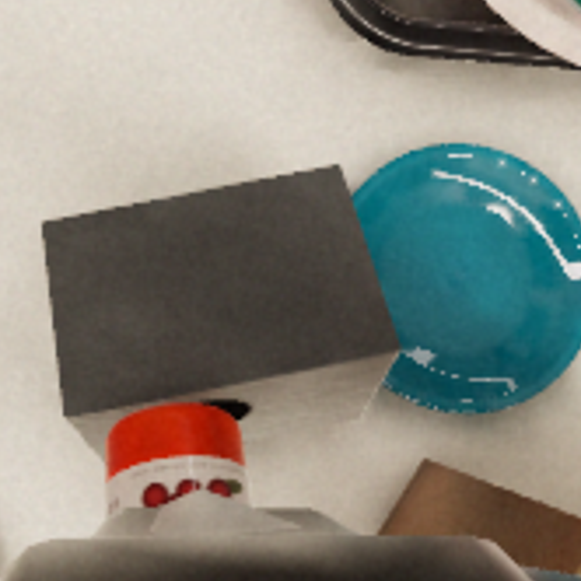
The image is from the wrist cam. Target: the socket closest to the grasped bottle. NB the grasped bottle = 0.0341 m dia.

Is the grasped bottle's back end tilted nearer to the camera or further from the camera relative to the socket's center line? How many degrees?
9.6° nearer
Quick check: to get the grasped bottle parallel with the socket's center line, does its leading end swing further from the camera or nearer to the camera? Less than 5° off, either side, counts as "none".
nearer
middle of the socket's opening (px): (189, 420)
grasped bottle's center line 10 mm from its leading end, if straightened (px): (179, 467)
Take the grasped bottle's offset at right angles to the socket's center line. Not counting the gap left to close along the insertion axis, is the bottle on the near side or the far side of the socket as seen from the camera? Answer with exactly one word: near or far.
near
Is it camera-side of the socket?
Yes.
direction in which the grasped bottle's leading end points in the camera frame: [-0.10, -0.82, 0.57]
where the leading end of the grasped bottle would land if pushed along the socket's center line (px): (168, 405)
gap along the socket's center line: 5.7 mm
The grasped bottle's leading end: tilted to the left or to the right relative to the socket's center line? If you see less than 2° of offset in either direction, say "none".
right
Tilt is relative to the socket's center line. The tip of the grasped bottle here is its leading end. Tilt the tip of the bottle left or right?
Left
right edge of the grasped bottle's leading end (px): (235, 419)
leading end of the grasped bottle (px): (172, 427)
